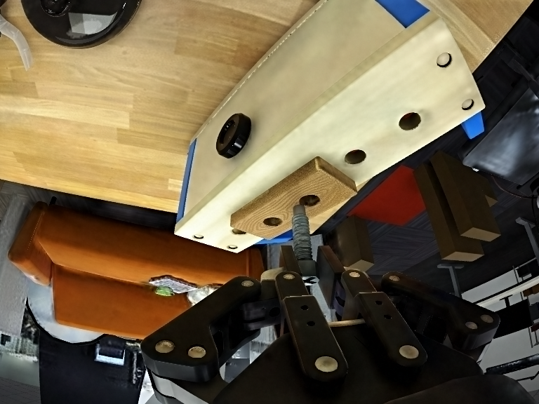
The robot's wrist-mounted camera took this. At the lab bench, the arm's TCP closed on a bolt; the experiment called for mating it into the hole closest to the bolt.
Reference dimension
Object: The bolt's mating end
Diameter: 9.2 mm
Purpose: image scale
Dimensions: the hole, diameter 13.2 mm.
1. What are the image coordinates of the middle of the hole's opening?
[309, 200]

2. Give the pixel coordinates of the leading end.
[298, 207]

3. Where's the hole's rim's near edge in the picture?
[308, 195]

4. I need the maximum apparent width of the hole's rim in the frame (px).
20

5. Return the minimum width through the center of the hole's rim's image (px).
11

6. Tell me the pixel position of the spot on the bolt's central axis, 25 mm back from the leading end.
[301, 240]

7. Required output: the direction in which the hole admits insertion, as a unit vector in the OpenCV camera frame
[-0.03, -0.84, 0.54]

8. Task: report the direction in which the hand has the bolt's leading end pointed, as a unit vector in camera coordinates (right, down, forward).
[-0.02, -0.81, 0.58]

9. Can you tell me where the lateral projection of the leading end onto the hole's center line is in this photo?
[309, 201]

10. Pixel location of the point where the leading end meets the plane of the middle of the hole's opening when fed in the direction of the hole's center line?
[298, 207]

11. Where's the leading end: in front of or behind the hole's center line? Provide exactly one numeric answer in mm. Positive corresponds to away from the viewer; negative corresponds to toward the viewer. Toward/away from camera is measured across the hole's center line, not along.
6.4

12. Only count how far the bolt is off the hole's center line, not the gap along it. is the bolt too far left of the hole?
yes

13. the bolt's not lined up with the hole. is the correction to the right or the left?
to the right

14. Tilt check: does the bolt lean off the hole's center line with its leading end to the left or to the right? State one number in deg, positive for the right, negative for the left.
0

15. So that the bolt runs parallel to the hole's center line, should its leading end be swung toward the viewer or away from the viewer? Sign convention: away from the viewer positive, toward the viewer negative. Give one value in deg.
-3

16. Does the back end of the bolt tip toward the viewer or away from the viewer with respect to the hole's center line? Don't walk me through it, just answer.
Toward
